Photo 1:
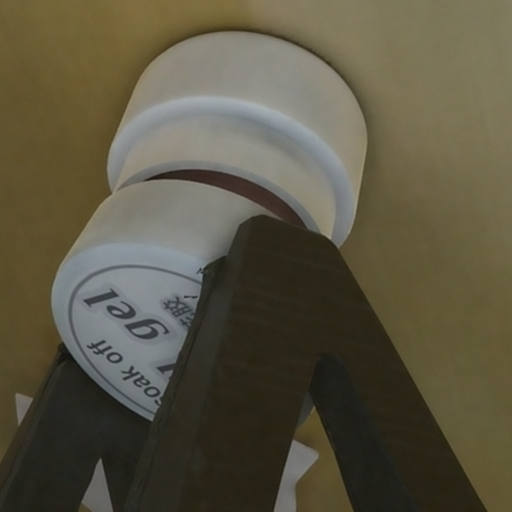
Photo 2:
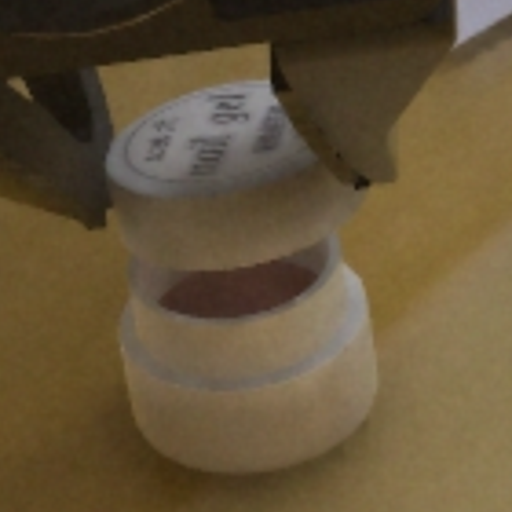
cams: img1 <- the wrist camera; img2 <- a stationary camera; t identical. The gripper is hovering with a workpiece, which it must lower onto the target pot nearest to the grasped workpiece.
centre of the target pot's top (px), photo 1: (213, 243)
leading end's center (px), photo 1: (212, 284)
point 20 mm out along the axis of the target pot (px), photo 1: (177, 368)
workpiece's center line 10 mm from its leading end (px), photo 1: (181, 344)
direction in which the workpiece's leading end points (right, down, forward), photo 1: [0.40, -0.60, 0.69]
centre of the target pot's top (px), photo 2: (233, 260)
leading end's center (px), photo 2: (243, 209)
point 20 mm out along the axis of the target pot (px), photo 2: (213, 137)
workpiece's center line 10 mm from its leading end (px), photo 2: (228, 142)
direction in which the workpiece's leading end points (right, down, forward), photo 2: [0.21, 0.86, 0.46]
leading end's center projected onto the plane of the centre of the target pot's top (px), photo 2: (251, 259)
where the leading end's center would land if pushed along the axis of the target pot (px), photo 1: (226, 235)
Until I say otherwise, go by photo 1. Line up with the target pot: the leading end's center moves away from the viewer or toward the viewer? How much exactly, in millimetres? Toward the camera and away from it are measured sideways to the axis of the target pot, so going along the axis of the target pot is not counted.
2.2 mm away
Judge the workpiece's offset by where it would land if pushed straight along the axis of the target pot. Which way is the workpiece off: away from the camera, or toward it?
toward
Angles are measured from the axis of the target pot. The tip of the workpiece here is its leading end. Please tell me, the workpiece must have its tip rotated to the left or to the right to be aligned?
To the left.
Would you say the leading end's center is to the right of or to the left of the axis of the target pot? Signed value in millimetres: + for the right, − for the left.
+1.2
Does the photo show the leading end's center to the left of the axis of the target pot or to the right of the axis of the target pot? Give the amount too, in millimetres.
1.2 mm right
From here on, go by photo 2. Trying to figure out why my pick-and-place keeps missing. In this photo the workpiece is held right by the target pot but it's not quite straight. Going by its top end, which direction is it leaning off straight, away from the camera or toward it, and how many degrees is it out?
Away from the camera, 9°
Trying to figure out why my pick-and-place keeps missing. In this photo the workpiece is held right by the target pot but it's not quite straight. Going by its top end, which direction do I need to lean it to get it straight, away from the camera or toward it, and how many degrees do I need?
Toward the camera, 9°
